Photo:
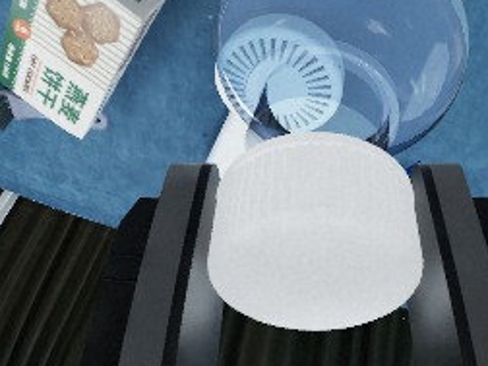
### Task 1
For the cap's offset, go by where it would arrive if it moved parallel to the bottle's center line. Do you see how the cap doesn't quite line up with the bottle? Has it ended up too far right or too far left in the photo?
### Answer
It's ended up too far right.

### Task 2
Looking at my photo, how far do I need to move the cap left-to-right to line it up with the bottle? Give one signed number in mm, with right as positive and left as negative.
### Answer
-2.8 mm

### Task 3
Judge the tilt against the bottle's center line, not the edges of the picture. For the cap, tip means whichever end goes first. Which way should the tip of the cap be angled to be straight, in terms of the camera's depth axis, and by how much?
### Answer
Toward the camera, 3°

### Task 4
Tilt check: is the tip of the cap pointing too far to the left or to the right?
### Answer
left

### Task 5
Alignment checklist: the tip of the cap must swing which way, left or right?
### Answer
right
